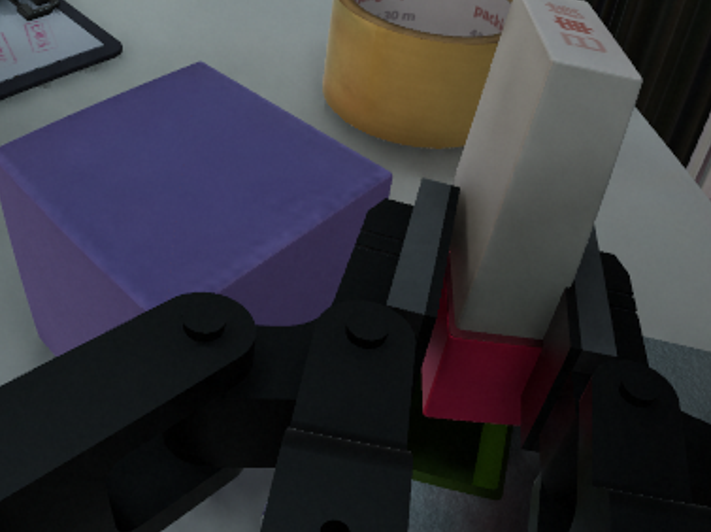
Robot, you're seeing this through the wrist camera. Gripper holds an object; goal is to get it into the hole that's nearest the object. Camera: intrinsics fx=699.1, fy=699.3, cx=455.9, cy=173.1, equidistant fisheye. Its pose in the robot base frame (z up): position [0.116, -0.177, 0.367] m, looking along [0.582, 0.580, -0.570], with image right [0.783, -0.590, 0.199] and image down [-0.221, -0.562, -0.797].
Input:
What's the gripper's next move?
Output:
Swing the object's upper end 5° closer to the camera, pivoting on its leading end. Twist it 12° clockwise, as seen from its upper end. Move the object 0.0018 m right. Then slide it straight in.
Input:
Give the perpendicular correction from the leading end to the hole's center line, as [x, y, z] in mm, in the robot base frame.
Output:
[1.4, -1.2, 0.0]
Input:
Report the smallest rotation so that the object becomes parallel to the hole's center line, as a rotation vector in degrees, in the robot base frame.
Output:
[2, -4, 0]
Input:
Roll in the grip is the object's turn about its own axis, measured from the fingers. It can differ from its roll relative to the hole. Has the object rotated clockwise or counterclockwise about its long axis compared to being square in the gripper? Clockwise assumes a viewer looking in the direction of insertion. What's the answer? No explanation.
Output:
Counterclockwise
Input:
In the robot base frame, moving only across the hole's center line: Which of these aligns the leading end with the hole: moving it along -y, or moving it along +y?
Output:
-y
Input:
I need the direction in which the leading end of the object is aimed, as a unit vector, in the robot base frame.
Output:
[-0.07, -0.04, -1.00]
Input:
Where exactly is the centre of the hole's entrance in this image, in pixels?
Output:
(459, 392)
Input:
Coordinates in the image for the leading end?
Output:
(466, 344)
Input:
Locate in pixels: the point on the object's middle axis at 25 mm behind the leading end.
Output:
(502, 239)
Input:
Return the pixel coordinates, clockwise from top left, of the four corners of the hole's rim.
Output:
(428, 308), (521, 333), (497, 490), (384, 462)
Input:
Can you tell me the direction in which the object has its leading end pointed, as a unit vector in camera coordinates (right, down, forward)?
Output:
[-0.23, 0.83, 0.50]
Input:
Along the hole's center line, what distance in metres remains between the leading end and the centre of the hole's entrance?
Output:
0.0150 m
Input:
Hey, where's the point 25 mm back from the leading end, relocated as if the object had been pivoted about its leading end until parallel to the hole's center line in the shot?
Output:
(498, 246)
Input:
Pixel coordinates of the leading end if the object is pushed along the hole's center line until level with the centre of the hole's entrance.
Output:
(450, 390)
